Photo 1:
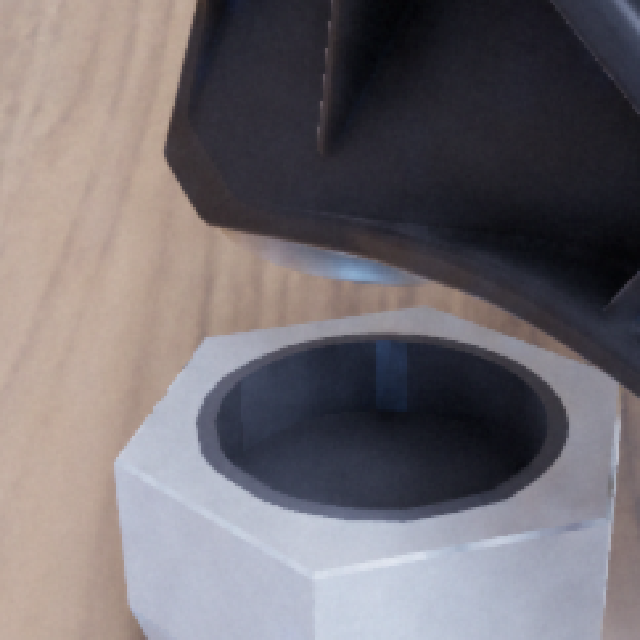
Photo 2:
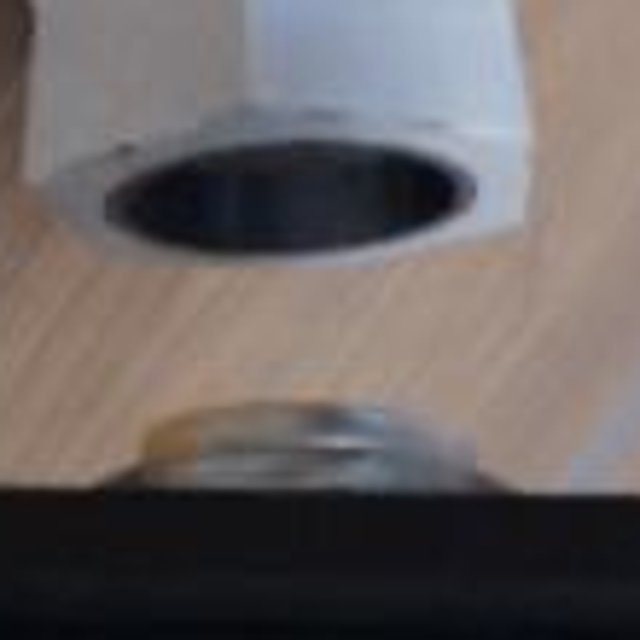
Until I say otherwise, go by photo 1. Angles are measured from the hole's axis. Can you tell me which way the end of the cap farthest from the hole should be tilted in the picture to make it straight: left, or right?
Left

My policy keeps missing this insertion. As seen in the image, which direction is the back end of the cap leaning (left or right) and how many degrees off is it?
Right, 6 degrees

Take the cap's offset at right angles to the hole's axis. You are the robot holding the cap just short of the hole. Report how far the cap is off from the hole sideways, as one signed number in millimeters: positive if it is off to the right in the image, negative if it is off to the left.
-1.8 mm

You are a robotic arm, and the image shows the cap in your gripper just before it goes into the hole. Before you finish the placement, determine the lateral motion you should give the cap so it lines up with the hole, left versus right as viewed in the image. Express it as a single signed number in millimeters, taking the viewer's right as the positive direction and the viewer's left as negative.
+1.8 mm
